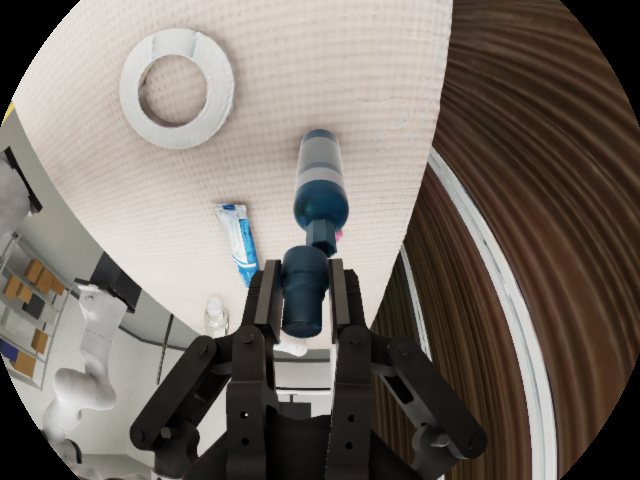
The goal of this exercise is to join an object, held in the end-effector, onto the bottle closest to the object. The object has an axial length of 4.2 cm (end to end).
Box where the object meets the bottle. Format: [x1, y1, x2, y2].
[220, 190, 410, 380]
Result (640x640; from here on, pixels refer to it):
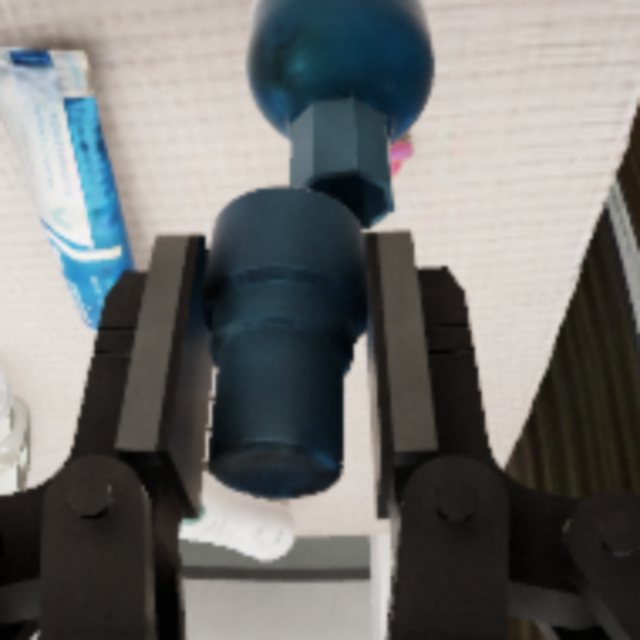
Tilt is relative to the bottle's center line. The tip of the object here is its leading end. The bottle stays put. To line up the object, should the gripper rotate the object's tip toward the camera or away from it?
Rotate the tip 7.4° toward the camera.
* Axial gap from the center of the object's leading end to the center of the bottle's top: 12 mm
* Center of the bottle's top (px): (342, 203)
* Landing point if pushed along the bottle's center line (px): (290, 181)
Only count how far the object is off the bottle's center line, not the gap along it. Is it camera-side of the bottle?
Yes.
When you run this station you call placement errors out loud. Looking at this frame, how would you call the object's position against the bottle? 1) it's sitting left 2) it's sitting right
1
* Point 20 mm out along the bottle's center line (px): (345, 302)
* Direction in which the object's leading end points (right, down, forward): [-0.02, -0.68, 0.74]
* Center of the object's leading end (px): (289, 237)
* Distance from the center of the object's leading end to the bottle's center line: 11 mm
